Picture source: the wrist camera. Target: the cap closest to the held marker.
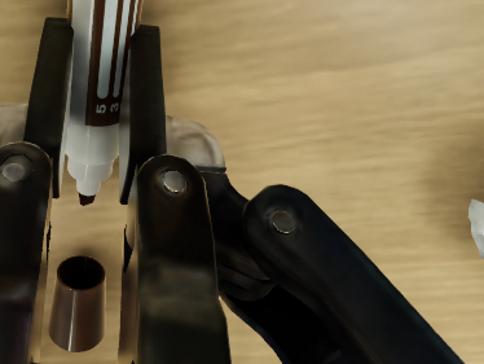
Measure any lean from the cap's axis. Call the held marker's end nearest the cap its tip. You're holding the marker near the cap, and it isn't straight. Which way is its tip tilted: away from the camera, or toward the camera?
away
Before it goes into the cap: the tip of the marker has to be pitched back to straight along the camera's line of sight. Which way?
Toward the lens
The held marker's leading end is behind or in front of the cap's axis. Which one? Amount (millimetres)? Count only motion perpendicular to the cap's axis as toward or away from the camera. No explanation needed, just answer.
0 mm
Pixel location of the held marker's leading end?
[87, 205]
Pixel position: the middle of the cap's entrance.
[81, 272]
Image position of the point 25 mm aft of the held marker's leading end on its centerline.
[94, 133]
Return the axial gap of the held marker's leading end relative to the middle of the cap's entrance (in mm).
26
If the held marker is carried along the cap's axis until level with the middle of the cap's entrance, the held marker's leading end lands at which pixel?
[81, 273]
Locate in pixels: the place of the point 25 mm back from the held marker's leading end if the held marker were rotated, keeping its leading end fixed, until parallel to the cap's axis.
[94, 128]
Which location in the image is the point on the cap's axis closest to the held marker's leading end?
[86, 204]
